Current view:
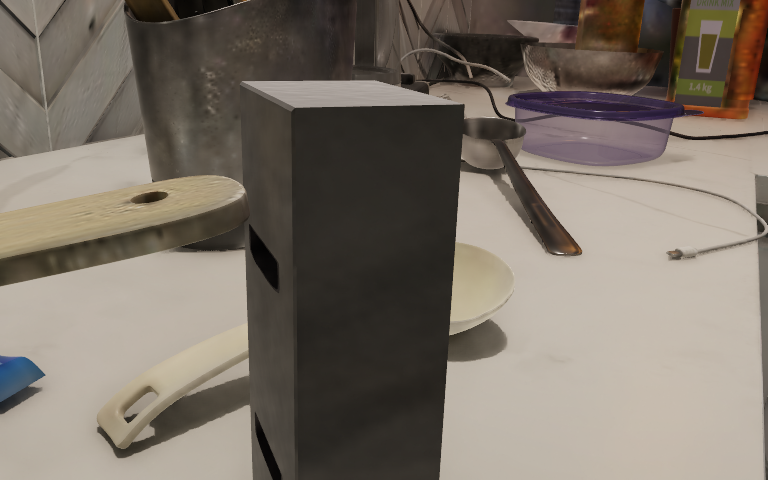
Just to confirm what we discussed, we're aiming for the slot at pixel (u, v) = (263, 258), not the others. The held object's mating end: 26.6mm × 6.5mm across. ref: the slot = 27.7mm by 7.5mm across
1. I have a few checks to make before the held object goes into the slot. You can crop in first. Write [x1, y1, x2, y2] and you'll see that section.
[30, 0, 440, 410]
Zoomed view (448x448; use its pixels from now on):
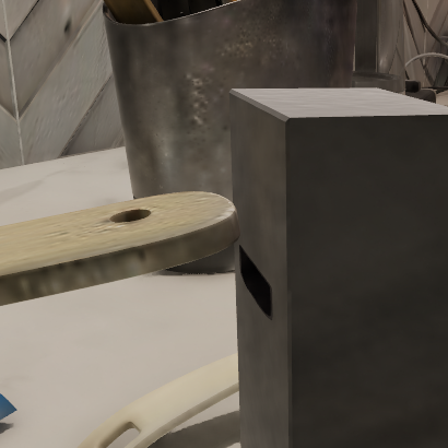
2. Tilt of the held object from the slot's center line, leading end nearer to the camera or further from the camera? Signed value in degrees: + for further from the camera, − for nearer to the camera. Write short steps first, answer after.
If it were straight, the held object would be seen about 79° from end-on
It's seen about 78° from end-on
Its tail end leans 79 - 78 = 1° nearer to the camera, so its leading end points further from the camera
So: 1
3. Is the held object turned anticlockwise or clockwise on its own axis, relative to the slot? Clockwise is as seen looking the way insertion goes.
clockwise
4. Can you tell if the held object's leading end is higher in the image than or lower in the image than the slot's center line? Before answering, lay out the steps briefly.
Leading end at [234, 214], slot at [254, 282]
Gap along the axis ≈ 6.0 mm
Pushed straight in, it lands at [265, 212]
Its miss has a component of 68.9 px toward the top of the picture
Scale that way ≈ 4.95 px/mm
Offset = 68.9 / 4.95 = 13.9 mm
So: higher
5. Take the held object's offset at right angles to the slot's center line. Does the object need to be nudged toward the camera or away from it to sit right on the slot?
Away from it
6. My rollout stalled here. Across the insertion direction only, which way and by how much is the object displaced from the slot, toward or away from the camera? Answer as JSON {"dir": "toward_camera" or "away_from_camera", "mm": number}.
{"dir": "toward_camera", "mm": 16.2}
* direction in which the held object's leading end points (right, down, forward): [0.89, -0.25, 0.37]
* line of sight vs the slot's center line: 78°
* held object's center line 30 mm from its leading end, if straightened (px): [61, 225]
